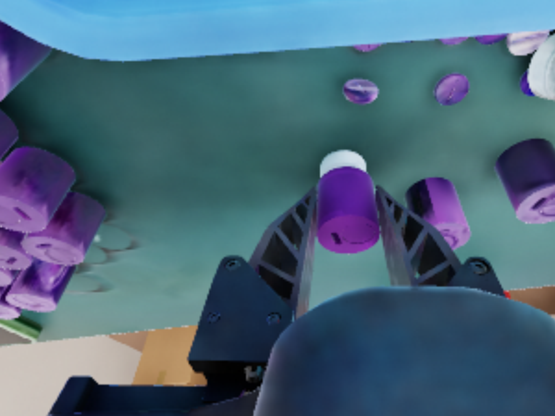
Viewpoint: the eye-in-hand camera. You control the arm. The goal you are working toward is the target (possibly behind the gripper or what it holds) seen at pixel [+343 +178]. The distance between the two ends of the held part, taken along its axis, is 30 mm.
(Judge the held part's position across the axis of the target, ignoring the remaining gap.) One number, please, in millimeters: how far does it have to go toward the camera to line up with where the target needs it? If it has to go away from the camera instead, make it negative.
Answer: +2.5 mm
